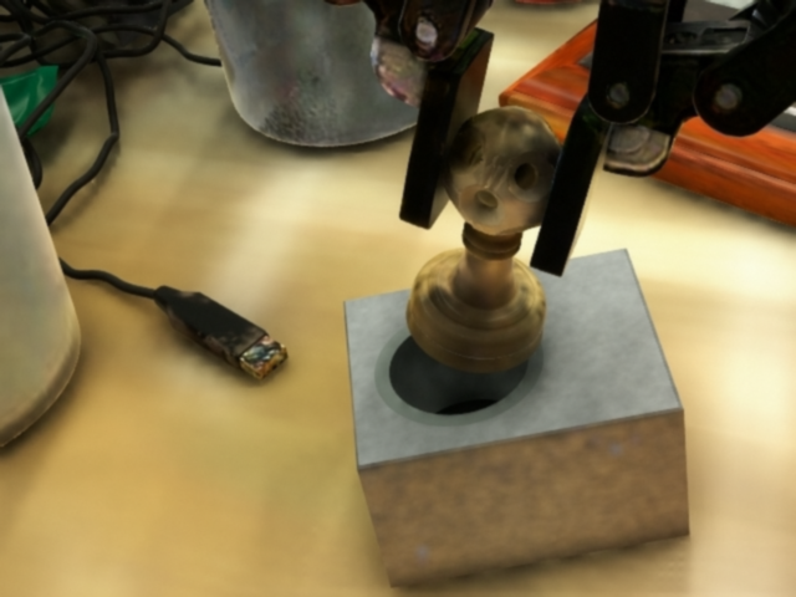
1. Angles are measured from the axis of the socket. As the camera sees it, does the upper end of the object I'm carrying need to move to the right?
No
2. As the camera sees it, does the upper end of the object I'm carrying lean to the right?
Yes
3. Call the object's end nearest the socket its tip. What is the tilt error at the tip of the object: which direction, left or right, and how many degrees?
Left, 15°
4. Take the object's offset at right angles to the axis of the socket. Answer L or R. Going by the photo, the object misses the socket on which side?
R
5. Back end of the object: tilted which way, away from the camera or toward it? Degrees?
Toward the camera, 8°
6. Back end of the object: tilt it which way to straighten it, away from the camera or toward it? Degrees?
Away from the camera, 8°
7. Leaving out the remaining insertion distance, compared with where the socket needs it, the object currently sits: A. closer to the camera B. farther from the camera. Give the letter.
B
